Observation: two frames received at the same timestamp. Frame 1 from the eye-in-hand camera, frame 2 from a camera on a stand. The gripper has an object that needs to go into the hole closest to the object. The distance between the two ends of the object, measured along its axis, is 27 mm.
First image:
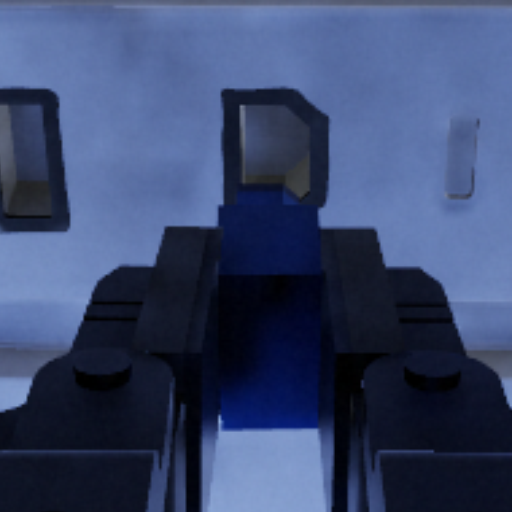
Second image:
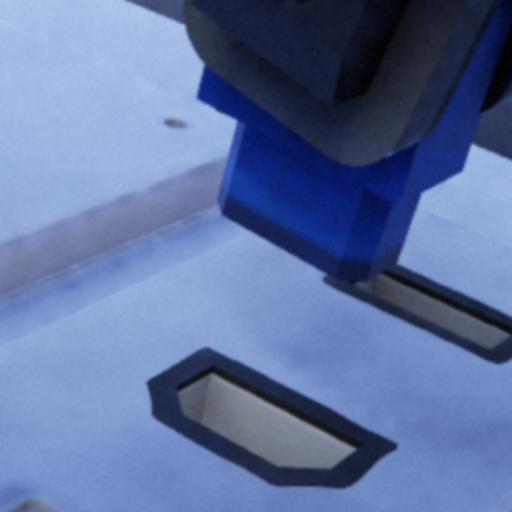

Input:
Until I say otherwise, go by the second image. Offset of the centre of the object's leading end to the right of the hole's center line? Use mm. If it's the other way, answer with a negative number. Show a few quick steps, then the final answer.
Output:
Leading end at (300, 235), hole at (259, 420)
Gap along the axis ≈ 20.2 mm
Pushed straight in, it lands at (259, 418)
Its miss has a component of 0.3 px right
Scale that way ≈ 10.25 px/mm
Offset = 0.3 / 10.25 = 0.0 mm
=> 0.0
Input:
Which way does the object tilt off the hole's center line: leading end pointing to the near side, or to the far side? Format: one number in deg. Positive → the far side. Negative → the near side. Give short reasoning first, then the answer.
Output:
If it were straight, the object would be seen about 65° from end-on
It's seen about 62° from end-on
Its rear end leans 65 - 62 = 3° to the near side, so its leading end points to the far side
=> 3
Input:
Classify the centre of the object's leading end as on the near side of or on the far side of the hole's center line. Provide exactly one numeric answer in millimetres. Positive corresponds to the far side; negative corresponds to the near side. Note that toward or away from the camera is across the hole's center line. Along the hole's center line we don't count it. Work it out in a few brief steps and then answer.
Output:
The second image: leading end at (300, 235), hole at (259, 420)
The first image: leading end at (269, 239), hole at (274, 161)
Let g be the gap along the axis, d the offset away from the second image's camera, and s the offset to the right in the second image
s ≈ 0.0 mm
In the second image it looks 17.3 mm out along the axis: 0.85 g + 0.53 d = 17.3
In the first image it looks -0.3 mm across the axis (right is positive): -0.87 d - 0.49 s = -0.3
Solving: g = 20.1 mm, d = 0.3 mm
=> 0.3
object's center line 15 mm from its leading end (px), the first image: (269, 299)
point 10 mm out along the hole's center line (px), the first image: (272, 198)
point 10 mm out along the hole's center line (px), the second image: (278, 332)
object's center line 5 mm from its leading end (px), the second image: (314, 187)
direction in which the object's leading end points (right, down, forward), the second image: [-0.26, 0.82, 0.51]
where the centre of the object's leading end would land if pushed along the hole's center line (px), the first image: (271, 162)
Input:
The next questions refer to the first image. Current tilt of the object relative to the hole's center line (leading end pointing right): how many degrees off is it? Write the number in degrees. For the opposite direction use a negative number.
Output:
-1
